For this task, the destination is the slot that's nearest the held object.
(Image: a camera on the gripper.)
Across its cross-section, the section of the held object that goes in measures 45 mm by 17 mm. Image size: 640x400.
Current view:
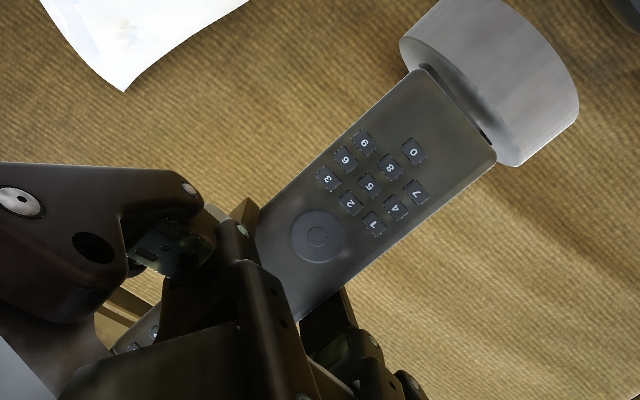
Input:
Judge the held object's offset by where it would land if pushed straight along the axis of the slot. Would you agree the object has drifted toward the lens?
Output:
Yes
